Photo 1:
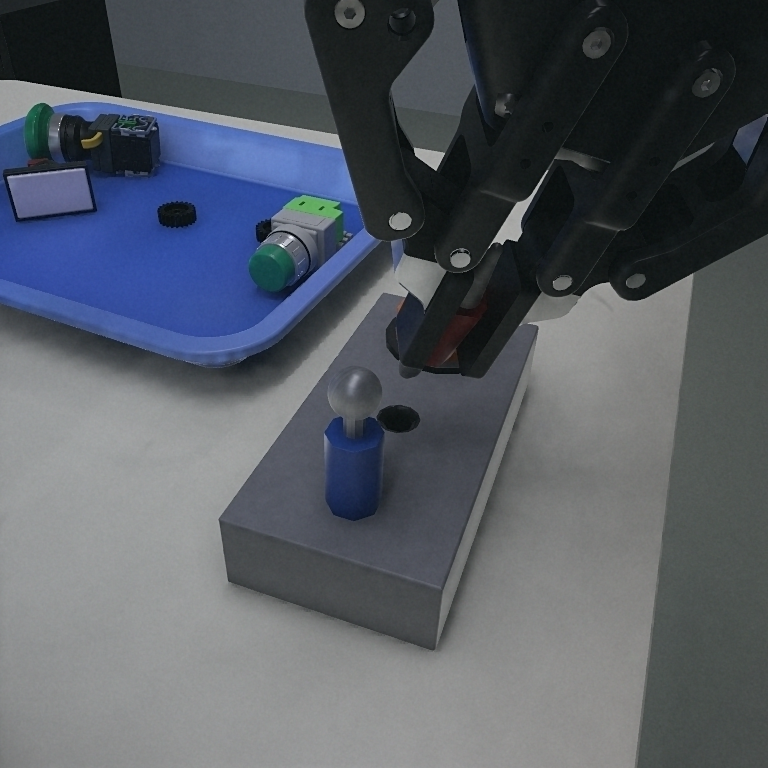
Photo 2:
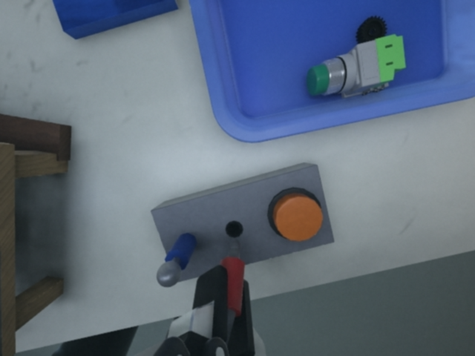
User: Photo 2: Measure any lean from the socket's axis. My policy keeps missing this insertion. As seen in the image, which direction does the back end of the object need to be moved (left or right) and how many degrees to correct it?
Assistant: Right, 4.8 degrees

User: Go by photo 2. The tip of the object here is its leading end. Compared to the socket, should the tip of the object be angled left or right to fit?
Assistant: Left.

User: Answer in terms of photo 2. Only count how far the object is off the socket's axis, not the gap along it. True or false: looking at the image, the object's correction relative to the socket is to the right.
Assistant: False

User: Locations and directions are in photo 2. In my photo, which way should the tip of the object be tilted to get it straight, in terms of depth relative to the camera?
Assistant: Away from the camera

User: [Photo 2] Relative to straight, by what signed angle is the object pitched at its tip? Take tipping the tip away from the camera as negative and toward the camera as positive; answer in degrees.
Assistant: +27.6°
